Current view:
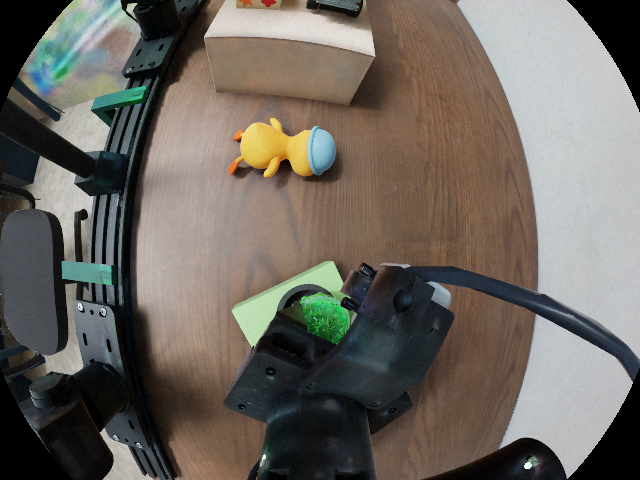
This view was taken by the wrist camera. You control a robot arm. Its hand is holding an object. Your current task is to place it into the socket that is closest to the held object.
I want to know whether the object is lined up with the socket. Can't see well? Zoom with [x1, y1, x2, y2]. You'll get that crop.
[250, 240, 360, 350]
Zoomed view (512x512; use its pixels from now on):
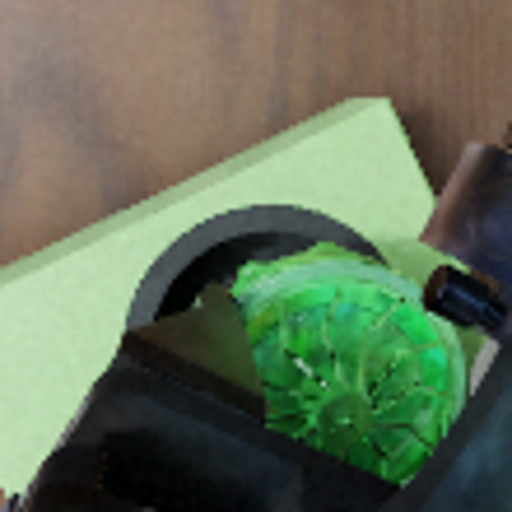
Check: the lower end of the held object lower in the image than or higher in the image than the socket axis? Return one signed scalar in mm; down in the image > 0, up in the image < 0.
-2
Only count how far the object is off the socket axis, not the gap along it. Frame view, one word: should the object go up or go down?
down
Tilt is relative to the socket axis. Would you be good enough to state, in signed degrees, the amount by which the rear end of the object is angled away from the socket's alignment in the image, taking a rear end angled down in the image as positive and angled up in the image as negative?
+5°
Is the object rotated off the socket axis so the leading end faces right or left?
Right
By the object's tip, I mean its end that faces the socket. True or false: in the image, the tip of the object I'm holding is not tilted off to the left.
True
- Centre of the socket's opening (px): [270, 349]
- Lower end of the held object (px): [315, 358]
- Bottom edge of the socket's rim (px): [271, 462]
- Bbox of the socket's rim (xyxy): [149, 231, 387, 462]
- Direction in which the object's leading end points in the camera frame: [-0.16, 0.00, 0.99]
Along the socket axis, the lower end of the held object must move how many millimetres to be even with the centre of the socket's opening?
Unclear from this far: probably 0 to 24 mm. A closer look would settle it.
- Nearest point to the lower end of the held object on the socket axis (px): [283, 368]
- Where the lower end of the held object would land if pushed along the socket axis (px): [300, 341]
